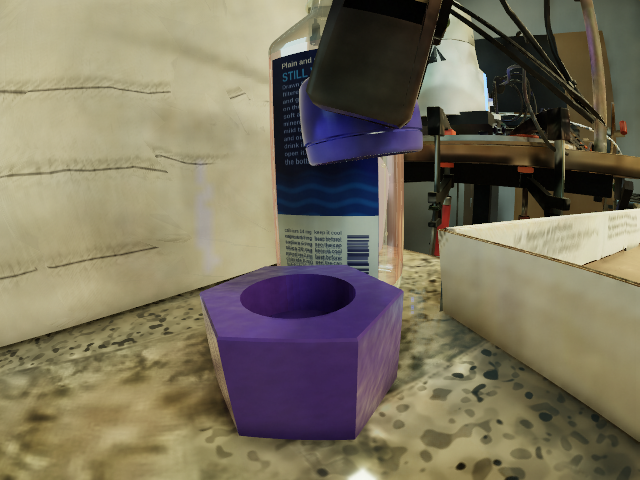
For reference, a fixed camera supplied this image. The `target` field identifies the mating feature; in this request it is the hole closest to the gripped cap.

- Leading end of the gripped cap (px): (366, 157)
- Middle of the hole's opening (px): (297, 292)
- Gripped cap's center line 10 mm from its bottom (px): (360, 120)
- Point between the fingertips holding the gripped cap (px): (368, 127)
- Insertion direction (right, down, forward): [0.03, 0.98, 0.22]
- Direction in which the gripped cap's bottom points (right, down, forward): [0.16, 0.97, 0.21]
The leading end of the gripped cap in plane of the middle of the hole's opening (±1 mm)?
No
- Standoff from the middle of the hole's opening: 36 mm
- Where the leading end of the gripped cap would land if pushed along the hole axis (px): (367, 290)
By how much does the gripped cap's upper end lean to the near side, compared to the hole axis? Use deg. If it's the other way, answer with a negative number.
0
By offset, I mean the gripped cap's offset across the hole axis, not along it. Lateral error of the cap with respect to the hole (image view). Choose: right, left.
Right
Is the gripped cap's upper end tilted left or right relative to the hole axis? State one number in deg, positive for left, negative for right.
7
